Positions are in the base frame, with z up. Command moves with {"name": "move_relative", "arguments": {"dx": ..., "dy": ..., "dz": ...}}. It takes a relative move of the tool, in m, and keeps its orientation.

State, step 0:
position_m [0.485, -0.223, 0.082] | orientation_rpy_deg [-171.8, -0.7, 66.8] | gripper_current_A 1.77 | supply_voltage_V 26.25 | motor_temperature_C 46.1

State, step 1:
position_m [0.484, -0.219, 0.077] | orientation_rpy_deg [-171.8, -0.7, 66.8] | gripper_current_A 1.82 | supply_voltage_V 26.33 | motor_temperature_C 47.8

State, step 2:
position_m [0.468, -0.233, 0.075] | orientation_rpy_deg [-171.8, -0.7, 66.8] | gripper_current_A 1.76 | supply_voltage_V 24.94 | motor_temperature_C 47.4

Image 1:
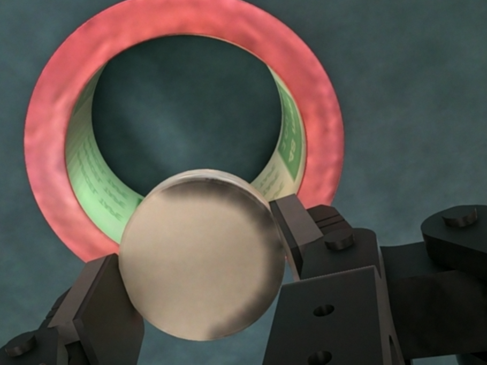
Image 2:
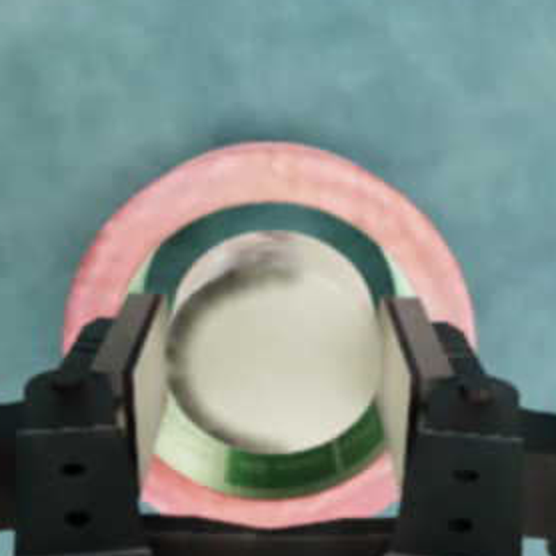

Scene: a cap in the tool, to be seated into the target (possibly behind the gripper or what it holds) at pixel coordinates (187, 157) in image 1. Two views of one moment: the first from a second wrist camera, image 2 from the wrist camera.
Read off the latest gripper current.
1.76 A
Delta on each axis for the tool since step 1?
[-0.016, -0.014, -0.002]
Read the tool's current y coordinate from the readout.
-0.233 m
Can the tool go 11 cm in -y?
{"name": "move_relative", "arguments": {"dx": 0.000, "dy": -0.110, "dz": 0.000}}
